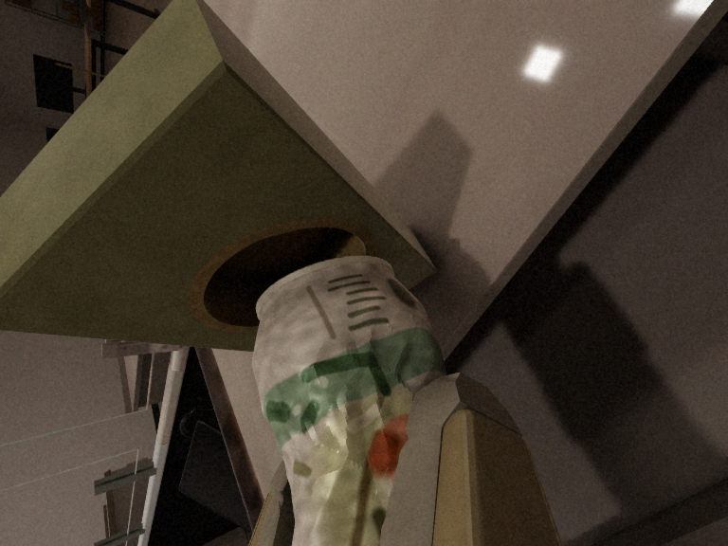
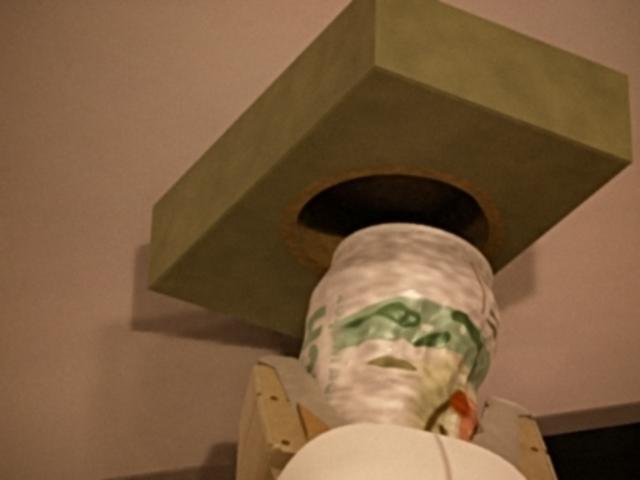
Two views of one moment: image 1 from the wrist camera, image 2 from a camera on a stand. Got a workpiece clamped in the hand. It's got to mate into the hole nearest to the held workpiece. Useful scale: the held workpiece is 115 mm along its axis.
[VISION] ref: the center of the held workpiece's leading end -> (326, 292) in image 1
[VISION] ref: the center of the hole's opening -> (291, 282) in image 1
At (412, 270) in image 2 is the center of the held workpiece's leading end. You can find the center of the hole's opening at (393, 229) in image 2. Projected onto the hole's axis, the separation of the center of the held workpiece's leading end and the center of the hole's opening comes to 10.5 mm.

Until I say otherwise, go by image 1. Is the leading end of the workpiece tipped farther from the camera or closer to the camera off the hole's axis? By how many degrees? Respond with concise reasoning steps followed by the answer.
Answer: If it were straight, the workpiece would be seen about 63° from end-on
It's seen about 68° from end-on
Its rear end leans 68 - 63 = 5° farther from the camera, so its leading end points closer to the camera
=> 5 degrees closer
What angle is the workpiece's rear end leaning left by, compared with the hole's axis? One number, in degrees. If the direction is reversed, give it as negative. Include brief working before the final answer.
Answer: Leading end at (326, 292)
50 mm back along its center line: (368, 423)
If it were straight, that would be at (382, 416)
The difference has a component of 15.7 px left
At about 3.03 px/mm, that's 15.7 / 3.03 = 5.2 mm
Its rear end leans asin(5.2 / 50) = 6° that way, so its leading end points right
=> 6
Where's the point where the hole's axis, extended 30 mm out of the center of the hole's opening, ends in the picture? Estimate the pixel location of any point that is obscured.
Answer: (318, 348)
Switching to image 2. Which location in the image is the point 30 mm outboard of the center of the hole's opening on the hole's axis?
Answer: (392, 305)
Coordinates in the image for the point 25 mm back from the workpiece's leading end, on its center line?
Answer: (403, 331)
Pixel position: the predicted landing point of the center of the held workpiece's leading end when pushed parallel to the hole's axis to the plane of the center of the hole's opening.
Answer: (412, 244)
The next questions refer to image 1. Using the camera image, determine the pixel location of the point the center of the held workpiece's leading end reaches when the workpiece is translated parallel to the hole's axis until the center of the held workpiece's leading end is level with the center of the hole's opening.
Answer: (317, 271)
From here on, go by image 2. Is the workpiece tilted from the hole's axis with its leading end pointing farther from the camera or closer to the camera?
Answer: farther
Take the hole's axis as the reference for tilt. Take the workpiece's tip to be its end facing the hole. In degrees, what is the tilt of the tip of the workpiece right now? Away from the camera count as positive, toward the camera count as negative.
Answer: +3°
